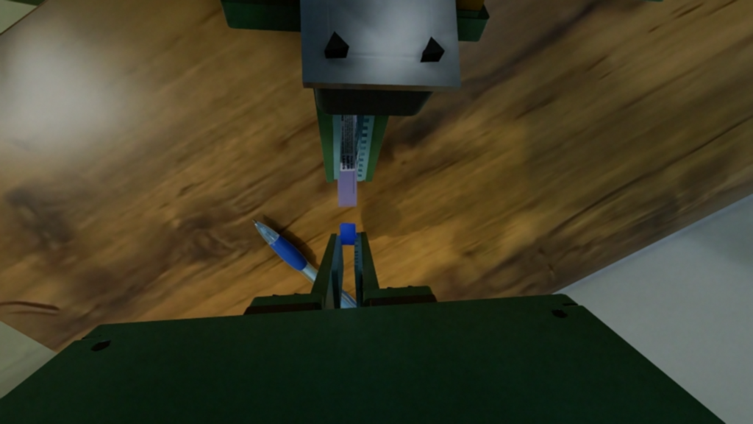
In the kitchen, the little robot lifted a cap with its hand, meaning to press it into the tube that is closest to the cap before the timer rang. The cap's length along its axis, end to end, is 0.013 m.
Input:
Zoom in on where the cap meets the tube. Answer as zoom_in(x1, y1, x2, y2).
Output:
zoom_in(310, 160, 410, 260)
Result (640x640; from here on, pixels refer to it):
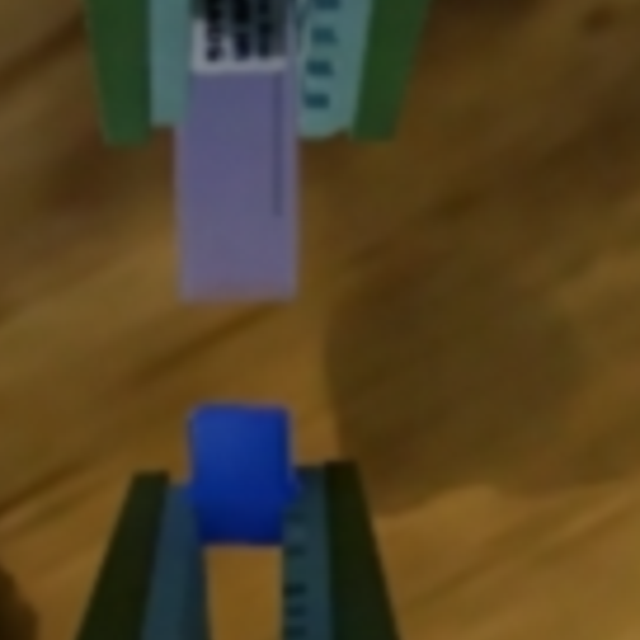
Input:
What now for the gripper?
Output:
Swing the cap's rear end 2.7° left and 8.6° away from the camera, pivoting on its leading end. Turn it 15.2° clockwise, as seen from its rear end. Then guide it straight in.
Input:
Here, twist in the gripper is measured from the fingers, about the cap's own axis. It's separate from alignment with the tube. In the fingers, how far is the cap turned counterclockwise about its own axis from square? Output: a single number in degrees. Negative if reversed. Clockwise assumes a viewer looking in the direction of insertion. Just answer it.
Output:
+10.2
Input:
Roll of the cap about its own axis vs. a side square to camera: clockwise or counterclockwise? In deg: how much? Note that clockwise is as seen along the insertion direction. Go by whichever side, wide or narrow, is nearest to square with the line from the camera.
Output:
12.6° counterclockwise
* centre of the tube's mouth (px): (237, 290)
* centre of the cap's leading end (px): (239, 411)
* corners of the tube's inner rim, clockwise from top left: (183, 283), (287, 280), (290, 297), (185, 301)
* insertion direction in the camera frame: [0.04, -0.90, -0.44]
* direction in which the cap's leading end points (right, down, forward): [-0.02, -0.95, -0.31]
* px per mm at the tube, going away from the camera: 4.7
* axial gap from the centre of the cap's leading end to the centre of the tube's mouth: 12.5 mm
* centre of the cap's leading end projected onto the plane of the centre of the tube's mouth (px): (238, 291)
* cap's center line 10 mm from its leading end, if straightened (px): (239, 503)
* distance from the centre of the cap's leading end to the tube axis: 0.2 mm
